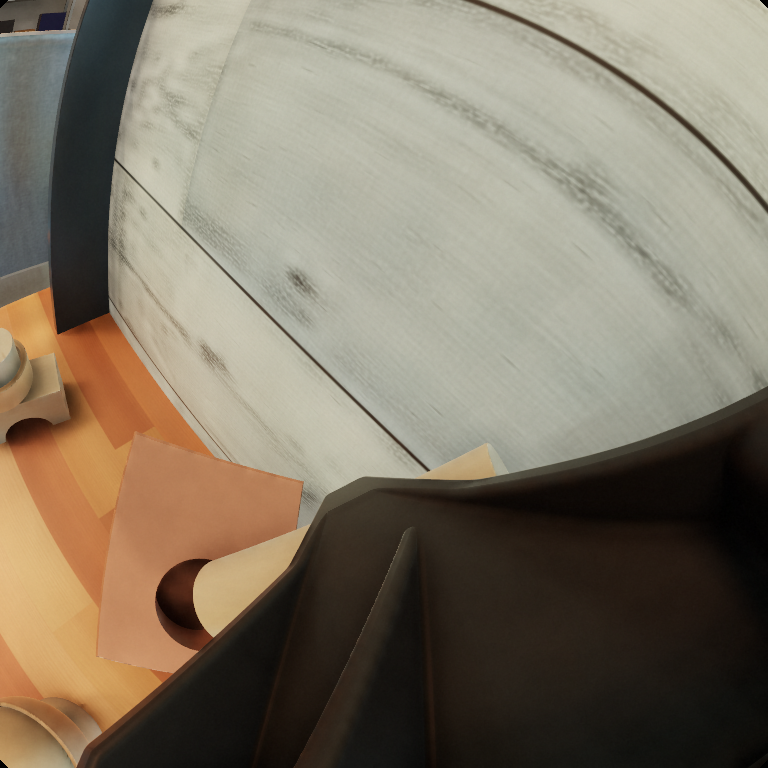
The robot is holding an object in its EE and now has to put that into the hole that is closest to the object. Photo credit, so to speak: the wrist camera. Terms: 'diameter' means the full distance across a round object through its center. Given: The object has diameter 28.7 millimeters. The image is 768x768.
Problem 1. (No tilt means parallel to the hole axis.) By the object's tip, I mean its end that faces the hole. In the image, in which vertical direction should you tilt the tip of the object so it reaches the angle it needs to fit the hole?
Up
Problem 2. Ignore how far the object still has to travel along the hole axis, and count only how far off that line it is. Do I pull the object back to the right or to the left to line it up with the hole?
left
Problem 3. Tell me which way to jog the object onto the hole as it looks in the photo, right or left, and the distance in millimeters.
Left, 7.3 millimeters
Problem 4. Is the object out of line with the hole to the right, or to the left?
right
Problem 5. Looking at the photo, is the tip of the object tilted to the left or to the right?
To the left.
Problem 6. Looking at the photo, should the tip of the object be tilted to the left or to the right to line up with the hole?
To the right.
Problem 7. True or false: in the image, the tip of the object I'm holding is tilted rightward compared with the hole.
False
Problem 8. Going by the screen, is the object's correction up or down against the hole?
The correction is down on the screen.
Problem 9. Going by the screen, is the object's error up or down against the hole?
The error is up on the screen.
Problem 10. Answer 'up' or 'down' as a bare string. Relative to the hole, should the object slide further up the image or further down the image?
down
